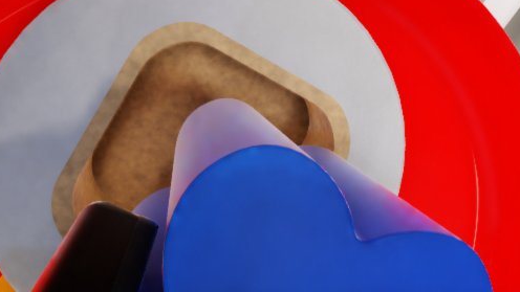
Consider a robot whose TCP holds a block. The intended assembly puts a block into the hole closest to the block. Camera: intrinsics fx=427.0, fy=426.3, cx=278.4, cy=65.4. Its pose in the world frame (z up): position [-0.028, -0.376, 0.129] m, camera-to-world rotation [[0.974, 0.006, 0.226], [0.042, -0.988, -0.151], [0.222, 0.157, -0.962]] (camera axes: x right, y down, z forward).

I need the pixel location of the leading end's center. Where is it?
[242, 213]
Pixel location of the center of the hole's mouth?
[211, 171]
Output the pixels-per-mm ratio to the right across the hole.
5.6
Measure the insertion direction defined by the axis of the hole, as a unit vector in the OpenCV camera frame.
[-0.22, -0.16, 0.96]
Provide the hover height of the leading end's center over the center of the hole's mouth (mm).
3.1 mm
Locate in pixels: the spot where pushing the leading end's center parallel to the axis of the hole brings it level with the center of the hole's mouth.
[240, 205]
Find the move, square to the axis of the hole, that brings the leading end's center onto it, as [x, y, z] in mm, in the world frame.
[-5.5, 7.1, 0.0]
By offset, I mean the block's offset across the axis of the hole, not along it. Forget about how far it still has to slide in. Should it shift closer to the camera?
Yes
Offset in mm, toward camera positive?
-8.2 mm
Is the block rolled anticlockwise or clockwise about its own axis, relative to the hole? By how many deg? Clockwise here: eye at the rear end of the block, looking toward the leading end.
clockwise, 1°
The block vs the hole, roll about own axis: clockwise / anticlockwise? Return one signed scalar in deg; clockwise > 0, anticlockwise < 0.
+1
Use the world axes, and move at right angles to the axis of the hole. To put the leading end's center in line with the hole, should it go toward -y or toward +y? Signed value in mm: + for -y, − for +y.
-7.1
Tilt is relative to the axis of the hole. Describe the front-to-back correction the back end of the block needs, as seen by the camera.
Leaning away from the camera
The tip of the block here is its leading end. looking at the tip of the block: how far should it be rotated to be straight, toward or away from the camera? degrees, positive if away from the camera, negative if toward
-7°
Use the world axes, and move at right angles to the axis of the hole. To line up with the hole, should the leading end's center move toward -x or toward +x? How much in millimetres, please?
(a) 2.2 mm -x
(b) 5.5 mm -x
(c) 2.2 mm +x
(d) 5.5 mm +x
b
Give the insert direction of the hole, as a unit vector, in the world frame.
[0.00, 0.00, -1.00]
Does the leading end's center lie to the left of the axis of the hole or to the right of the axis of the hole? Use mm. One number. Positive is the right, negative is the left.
+3.7
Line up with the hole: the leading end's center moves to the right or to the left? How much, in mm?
left, 3.7 mm
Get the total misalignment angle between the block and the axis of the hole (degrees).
7°
